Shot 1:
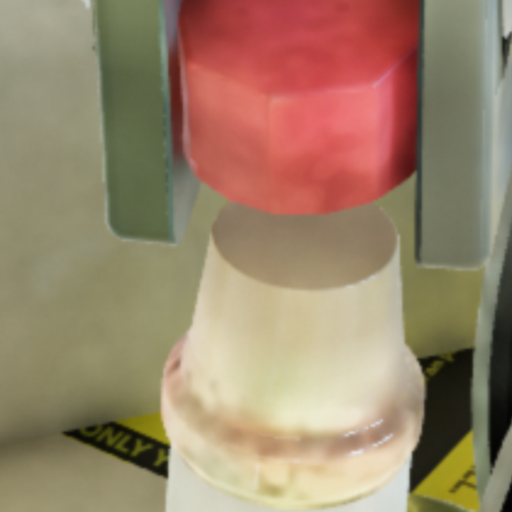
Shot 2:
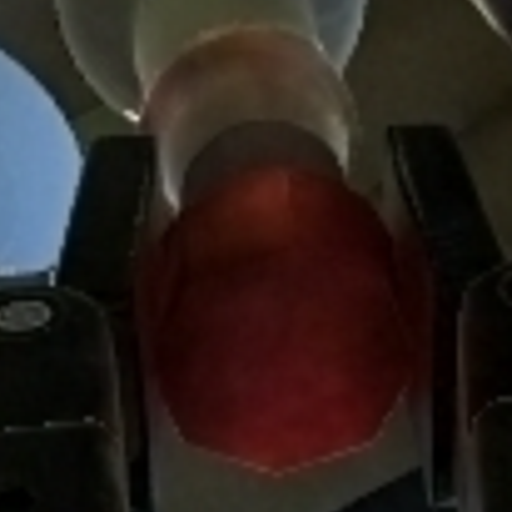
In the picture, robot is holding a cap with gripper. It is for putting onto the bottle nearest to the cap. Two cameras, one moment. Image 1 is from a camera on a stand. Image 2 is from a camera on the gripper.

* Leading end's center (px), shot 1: (306, 127)
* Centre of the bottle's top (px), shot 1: (305, 234)
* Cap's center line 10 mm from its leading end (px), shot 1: (304, 47)
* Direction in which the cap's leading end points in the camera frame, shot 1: [0.03, 0.75, 0.66]
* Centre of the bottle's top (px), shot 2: (265, 200)
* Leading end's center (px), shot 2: (275, 278)
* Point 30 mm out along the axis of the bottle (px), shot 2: (296, 330)
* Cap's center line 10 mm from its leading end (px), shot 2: (280, 336)
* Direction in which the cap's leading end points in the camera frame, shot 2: [-0.05, -0.51, 0.86]
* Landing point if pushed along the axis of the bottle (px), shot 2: (262, 222)
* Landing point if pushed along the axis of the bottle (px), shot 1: (298, 248)
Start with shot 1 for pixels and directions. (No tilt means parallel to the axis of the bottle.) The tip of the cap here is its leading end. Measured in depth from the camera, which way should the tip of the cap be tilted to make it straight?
Toward the camera
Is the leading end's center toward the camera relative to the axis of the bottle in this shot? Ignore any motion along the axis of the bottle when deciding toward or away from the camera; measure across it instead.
Yes
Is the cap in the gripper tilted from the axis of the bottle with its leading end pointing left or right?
Right
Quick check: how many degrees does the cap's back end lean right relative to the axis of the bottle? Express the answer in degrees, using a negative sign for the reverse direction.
-4
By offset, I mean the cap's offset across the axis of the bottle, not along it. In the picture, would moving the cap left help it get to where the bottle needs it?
No
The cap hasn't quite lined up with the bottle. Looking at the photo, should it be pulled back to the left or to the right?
It should be pulled back to the right.
